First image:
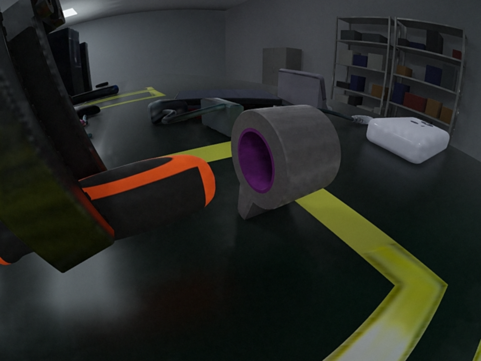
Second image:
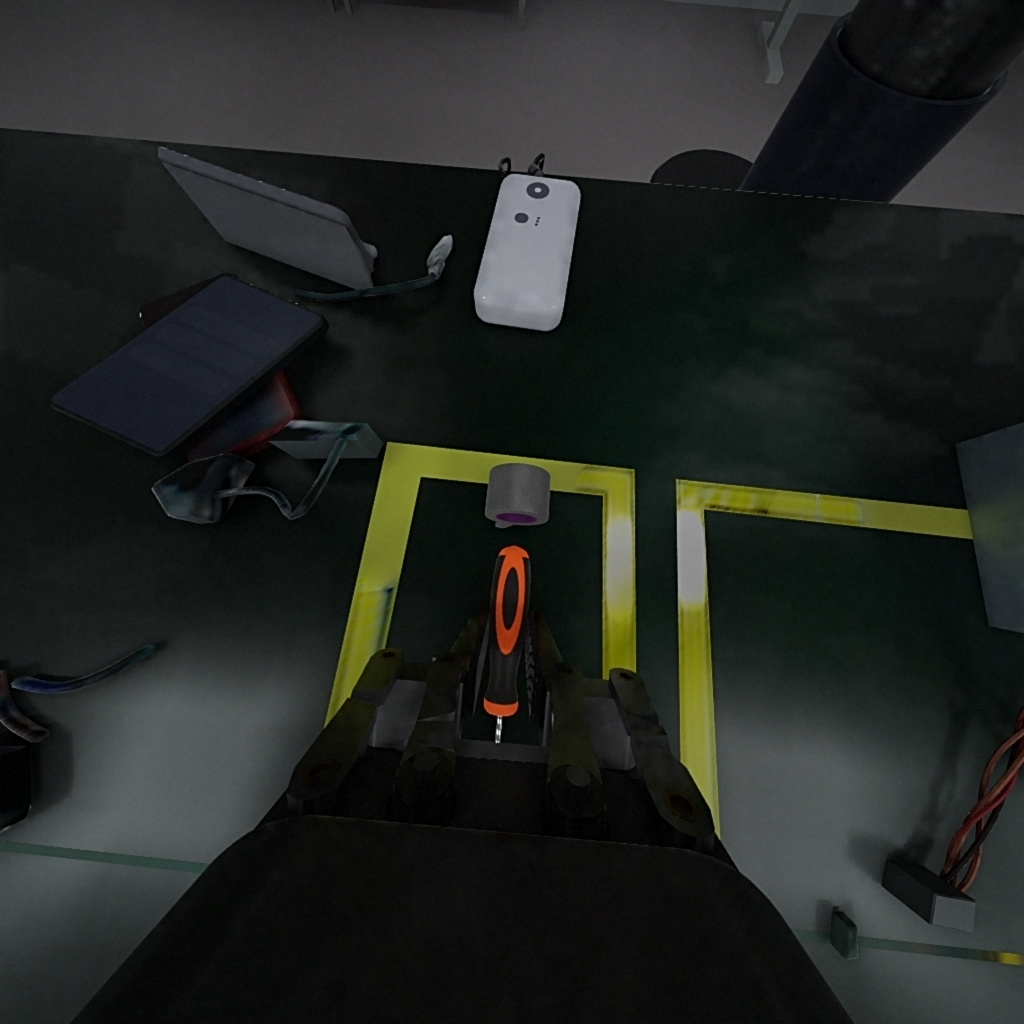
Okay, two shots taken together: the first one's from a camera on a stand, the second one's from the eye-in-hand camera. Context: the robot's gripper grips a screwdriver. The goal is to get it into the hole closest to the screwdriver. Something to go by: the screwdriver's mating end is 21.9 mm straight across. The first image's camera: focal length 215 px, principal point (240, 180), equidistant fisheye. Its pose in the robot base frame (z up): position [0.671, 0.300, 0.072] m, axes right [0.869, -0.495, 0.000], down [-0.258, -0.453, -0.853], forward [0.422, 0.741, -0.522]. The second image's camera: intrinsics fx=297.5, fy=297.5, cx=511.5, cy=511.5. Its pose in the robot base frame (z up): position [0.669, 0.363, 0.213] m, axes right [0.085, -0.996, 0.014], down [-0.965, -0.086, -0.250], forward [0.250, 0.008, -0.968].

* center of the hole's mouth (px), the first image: (254, 161)
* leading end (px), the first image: (214, 176)
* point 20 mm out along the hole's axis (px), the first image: (204, 174)
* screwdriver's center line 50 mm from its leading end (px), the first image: (75, 216)
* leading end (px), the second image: (514, 545)
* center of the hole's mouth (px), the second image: (516, 518)
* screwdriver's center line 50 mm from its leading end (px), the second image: (506, 633)
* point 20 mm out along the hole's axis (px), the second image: (513, 550)
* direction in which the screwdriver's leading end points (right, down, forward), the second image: [0.09, -0.96, 0.25]
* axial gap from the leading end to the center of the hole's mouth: 16.7 mm
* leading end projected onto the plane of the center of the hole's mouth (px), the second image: (516, 519)
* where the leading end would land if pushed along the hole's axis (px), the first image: (254, 165)
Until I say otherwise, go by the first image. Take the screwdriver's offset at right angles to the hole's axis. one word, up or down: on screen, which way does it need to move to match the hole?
up
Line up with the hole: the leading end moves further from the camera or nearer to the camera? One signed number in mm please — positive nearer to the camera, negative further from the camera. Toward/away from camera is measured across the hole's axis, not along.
+0.5
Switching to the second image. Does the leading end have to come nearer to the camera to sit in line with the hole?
yes
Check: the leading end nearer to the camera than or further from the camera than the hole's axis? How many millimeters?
further, 1.7 mm
